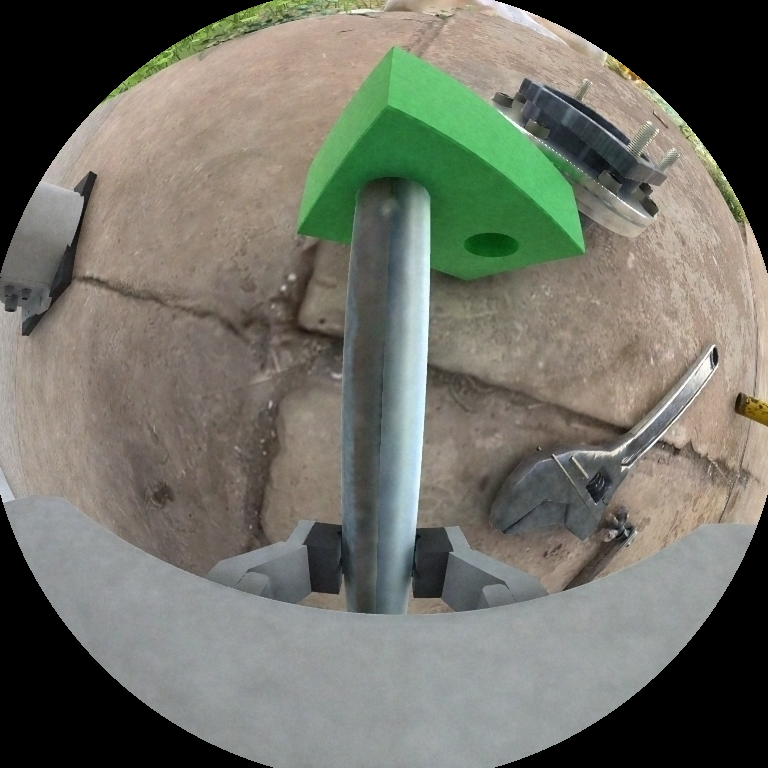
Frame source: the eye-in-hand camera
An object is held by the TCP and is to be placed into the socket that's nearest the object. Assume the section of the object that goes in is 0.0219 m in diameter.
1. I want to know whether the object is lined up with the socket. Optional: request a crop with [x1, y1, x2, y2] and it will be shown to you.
[180, 110, 550, 480]
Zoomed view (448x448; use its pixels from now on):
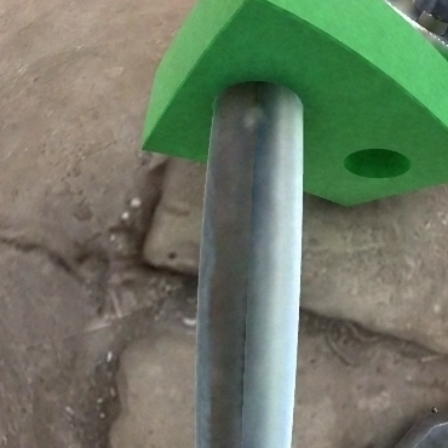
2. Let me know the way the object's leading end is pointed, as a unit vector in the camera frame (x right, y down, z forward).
[0.04, -1.00, -0.05]
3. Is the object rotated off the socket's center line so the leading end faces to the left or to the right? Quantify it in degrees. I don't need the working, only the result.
1 degree left
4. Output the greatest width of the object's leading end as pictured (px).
88
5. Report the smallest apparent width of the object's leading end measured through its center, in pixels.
49
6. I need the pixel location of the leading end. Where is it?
(258, 105)
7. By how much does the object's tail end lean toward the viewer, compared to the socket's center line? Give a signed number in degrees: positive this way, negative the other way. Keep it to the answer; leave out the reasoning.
1
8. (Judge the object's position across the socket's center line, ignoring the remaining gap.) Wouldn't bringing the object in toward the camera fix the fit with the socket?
No
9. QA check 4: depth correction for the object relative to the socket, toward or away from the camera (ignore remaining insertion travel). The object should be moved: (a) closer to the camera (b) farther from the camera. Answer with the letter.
b
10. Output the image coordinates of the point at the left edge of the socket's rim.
(212, 108)
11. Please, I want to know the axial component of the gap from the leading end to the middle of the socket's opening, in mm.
1
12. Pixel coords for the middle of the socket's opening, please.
(258, 109)
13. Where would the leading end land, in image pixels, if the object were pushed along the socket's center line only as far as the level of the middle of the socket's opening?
(258, 103)
